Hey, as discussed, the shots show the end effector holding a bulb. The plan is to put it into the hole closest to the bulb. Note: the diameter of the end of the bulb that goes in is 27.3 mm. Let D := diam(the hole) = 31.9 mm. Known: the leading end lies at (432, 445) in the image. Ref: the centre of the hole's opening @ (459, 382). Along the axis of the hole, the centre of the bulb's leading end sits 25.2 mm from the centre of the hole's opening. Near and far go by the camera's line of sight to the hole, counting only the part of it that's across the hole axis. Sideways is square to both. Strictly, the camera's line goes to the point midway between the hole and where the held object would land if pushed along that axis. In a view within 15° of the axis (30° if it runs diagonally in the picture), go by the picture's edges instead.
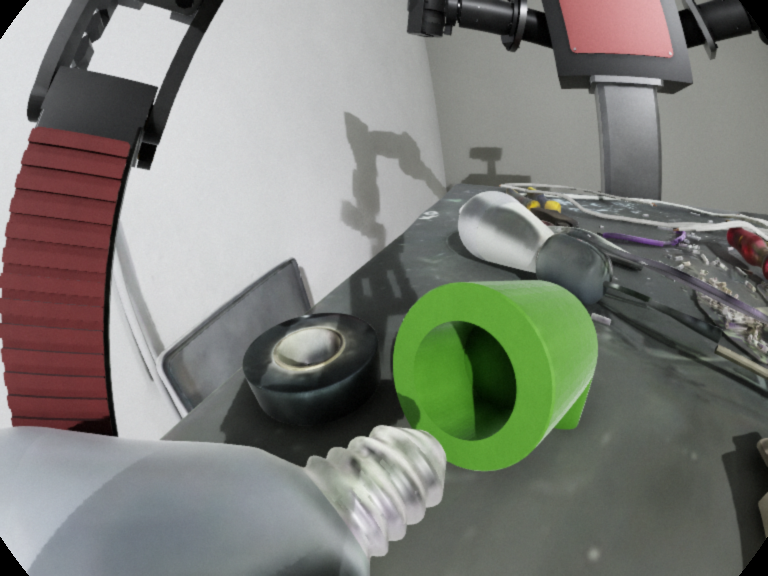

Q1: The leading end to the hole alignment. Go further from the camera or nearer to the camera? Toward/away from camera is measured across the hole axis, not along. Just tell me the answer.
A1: further
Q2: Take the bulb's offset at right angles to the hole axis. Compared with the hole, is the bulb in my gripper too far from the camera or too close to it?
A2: It's too close to the camera.
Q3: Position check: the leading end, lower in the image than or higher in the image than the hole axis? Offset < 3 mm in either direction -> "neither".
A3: lower
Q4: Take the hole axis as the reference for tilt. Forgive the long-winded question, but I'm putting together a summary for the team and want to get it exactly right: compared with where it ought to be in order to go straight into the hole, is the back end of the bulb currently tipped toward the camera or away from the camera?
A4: Away
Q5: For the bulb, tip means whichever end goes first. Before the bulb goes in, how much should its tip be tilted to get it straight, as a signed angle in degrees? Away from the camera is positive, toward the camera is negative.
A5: +9°
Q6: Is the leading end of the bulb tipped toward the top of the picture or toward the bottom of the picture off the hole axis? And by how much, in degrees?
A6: 9° up
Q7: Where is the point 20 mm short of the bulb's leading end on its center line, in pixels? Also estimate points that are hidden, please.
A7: (333, 512)
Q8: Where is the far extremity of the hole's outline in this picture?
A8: (420, 404)
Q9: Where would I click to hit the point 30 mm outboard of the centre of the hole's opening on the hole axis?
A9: (362, 420)
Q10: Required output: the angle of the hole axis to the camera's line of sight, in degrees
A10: 40
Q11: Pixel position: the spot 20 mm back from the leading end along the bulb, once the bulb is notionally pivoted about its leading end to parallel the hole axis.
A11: (330, 494)
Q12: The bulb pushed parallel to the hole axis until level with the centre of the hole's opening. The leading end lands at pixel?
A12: (504, 401)
